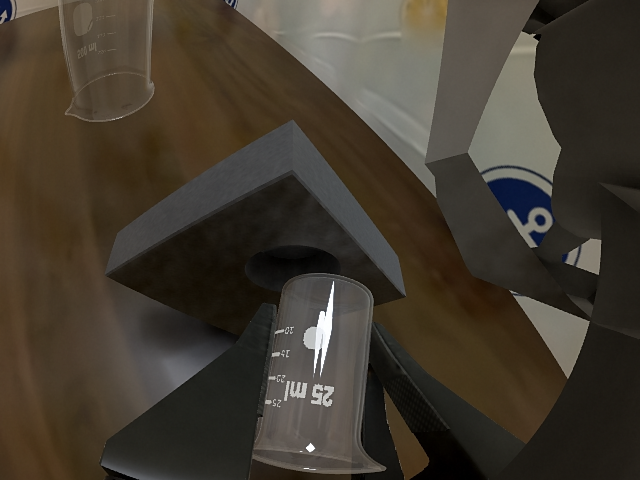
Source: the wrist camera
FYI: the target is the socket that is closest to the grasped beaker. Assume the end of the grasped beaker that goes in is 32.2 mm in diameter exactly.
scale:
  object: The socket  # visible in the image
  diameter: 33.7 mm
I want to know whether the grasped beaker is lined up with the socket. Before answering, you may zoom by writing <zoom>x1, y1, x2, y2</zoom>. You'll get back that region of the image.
<zoom>130, 120, 470, 460</zoom>
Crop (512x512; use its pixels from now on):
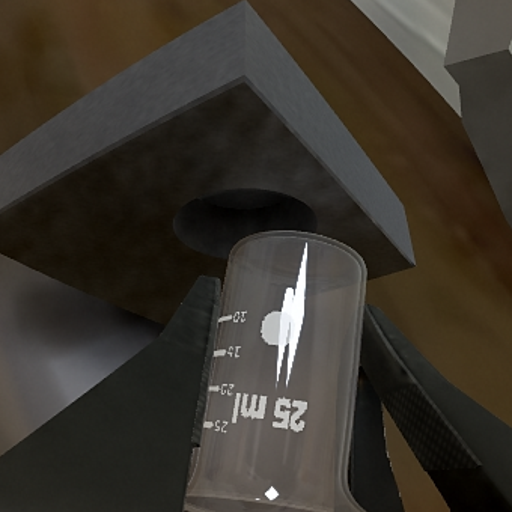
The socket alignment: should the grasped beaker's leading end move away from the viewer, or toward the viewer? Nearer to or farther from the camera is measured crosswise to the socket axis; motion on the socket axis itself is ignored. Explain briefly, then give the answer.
Leading end at (299, 255), socket at (245, 228)
Gap along the axis ≈ 5.2 mm
Pushed straight in, it lands at (297, 235)
Its miss has a component of 9.2 px away from the viewer
Scale that way ≈ 2.02 px/mm
Offset = 9.2 / 2.02 = 4.6 mm
Answer: toward
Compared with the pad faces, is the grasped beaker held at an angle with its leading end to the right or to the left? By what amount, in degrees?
0 degrees
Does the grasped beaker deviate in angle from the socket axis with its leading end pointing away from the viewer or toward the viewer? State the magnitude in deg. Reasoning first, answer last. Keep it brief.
If it were straight, the grasped beaker would be seen about 64° from end-on
It's seen about 68° from end-on
Its rear end leans 68 - 64 = 4° away from the viewer, so its leading end points toward the viewer
Answer: toward, 4 degrees
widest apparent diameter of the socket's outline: 145 px
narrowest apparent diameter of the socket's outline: 71 px
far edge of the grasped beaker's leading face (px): (298, 277)
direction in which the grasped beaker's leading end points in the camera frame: [0.13, -0.85, 0.51]
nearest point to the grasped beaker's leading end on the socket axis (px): (245, 248)
